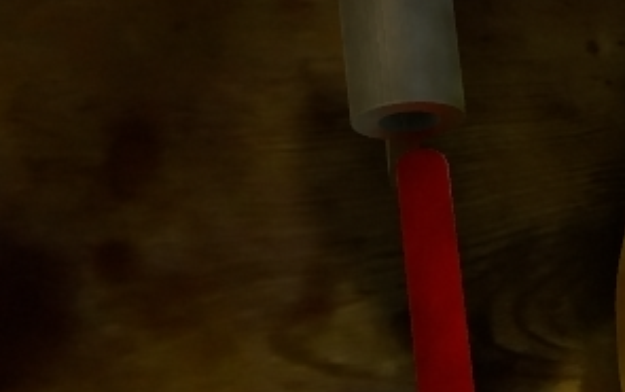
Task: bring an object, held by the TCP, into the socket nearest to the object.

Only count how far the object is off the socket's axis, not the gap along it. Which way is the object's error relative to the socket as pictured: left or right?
Right
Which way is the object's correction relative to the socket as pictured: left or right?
Left
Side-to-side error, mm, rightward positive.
1.8 mm
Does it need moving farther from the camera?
No.
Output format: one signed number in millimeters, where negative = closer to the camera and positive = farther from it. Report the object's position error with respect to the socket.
13.1
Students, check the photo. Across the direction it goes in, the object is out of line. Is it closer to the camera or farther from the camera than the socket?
Farther
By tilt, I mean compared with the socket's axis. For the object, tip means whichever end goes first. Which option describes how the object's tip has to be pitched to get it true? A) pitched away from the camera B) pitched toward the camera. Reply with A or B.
B
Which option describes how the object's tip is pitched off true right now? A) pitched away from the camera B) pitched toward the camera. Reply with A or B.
A
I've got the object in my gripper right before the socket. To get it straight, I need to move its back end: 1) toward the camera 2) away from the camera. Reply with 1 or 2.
2
